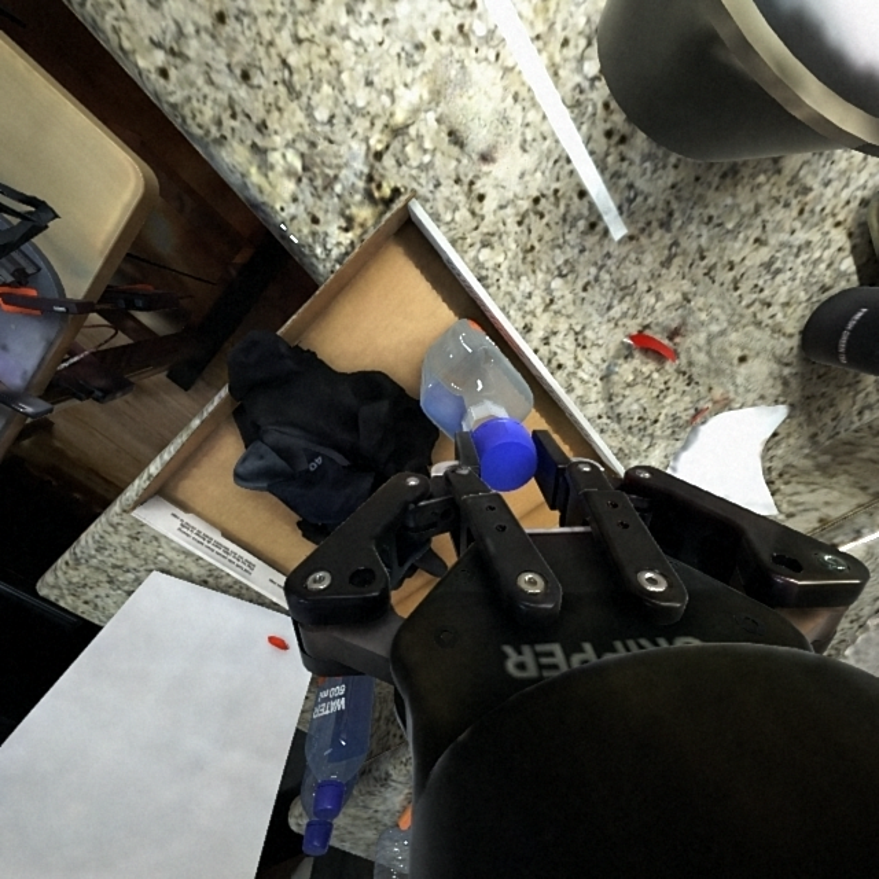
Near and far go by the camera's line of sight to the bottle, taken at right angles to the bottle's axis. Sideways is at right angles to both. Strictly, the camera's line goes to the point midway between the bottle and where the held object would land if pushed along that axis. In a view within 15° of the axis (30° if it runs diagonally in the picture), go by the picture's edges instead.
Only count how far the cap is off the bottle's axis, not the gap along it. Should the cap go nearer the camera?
Yes
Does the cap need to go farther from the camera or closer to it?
Closer to the camera, by 2 mm.
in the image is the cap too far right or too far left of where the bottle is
too far right
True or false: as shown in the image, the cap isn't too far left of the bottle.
True
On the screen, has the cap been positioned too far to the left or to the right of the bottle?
It has been positioned too far to the right.
